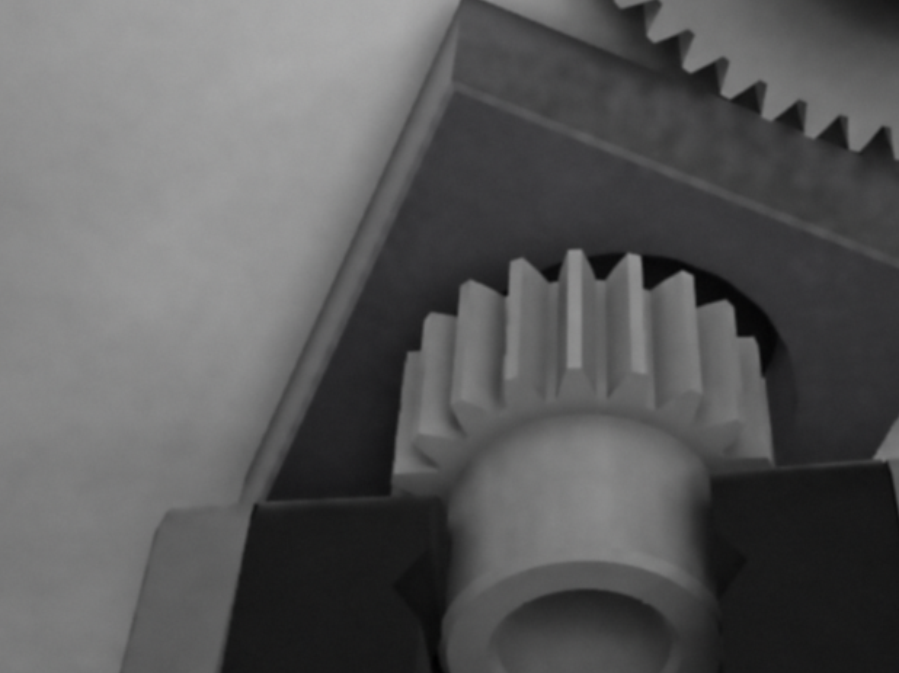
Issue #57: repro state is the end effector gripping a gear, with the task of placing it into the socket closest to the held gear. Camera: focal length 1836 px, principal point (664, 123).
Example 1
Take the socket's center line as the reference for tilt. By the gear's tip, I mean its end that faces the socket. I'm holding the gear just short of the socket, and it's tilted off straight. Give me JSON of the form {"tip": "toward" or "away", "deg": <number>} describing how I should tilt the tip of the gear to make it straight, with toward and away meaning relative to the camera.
{"tip": "away", "deg": 9}
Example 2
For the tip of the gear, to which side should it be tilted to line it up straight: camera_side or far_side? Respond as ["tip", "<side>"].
["tip", "far_side"]
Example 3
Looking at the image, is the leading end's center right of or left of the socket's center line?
left
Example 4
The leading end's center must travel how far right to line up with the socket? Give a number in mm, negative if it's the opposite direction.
+2.4
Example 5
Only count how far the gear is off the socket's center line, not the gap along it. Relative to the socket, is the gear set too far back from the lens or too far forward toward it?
Too far forward toward the lens, 7.2 mm.
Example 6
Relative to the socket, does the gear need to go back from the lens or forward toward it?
Back from the lens, 7.2 mm.
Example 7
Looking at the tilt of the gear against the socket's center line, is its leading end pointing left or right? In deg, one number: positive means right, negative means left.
0
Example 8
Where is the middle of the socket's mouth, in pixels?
(621, 407)
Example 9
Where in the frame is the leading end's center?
(584, 390)
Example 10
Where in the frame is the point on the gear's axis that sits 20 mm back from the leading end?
(584, 646)
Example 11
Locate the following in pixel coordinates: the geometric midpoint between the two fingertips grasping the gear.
(584, 539)
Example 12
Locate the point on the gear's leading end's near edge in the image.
(579, 249)
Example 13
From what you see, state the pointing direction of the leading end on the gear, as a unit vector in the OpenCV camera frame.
[-0.04, -0.57, 0.82]
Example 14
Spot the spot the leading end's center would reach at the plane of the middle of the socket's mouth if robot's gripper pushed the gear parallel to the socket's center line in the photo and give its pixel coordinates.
(583, 319)
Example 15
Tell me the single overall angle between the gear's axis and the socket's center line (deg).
9°
